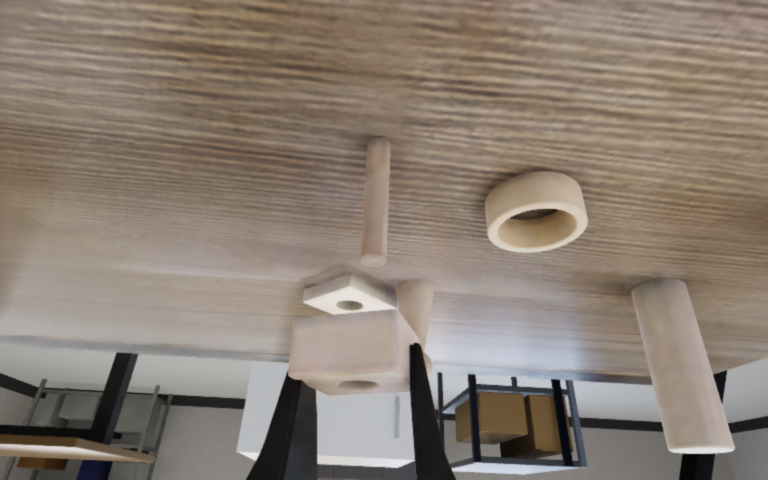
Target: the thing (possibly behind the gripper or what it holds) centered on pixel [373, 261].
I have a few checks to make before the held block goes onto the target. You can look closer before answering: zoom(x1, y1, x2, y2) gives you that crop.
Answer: zoom(300, 180, 550, 430)
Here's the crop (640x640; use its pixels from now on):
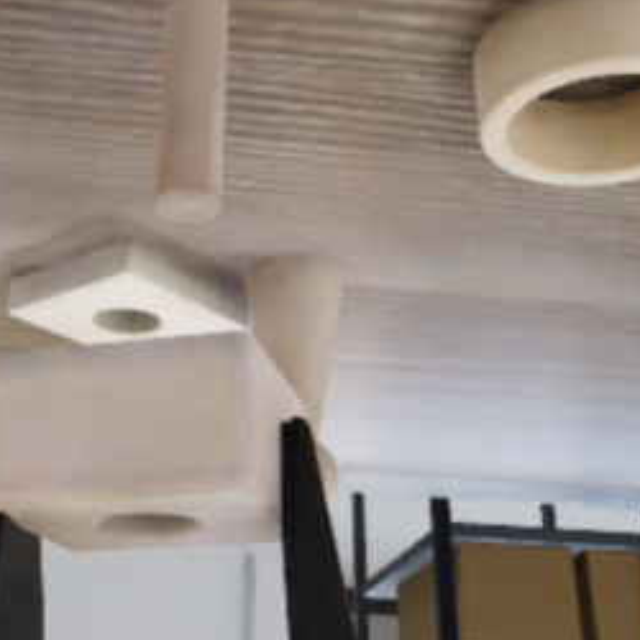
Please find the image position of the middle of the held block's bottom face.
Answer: (153, 382)
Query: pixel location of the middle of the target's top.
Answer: (186, 208)
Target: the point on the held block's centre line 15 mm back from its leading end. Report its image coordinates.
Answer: (149, 517)
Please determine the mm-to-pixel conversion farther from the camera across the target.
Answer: 3.6
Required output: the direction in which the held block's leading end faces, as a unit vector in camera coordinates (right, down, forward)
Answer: [0.00, -0.87, 0.49]
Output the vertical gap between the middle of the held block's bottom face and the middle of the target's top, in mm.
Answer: 24.0 mm
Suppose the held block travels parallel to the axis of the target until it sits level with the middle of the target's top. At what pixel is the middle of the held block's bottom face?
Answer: (165, 196)
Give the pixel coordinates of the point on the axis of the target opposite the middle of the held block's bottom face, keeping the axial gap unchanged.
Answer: (177, 391)
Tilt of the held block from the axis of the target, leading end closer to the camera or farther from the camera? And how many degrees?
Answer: closer, 1°
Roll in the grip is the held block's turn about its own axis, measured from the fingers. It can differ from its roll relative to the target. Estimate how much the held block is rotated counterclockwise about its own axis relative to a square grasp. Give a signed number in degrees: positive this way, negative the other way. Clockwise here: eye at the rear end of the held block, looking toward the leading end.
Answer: +12
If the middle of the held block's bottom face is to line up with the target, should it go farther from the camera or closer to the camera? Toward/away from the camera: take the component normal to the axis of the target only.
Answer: farther
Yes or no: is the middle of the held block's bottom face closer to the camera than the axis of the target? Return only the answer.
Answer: yes
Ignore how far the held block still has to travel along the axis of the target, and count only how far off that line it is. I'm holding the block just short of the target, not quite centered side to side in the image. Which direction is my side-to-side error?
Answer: Leftward.
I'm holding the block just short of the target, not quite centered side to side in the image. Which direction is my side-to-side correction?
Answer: Rightward.
